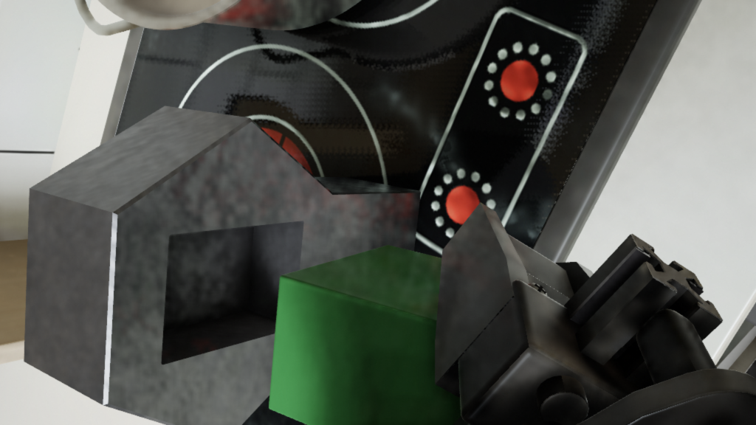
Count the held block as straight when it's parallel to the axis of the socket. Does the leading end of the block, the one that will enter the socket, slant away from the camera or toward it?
toward
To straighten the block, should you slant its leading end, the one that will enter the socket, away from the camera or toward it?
away
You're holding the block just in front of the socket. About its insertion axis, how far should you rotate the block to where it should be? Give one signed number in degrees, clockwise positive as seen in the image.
+2°
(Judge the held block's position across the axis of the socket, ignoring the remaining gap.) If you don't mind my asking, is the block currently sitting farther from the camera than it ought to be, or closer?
farther
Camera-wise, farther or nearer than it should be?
Farther
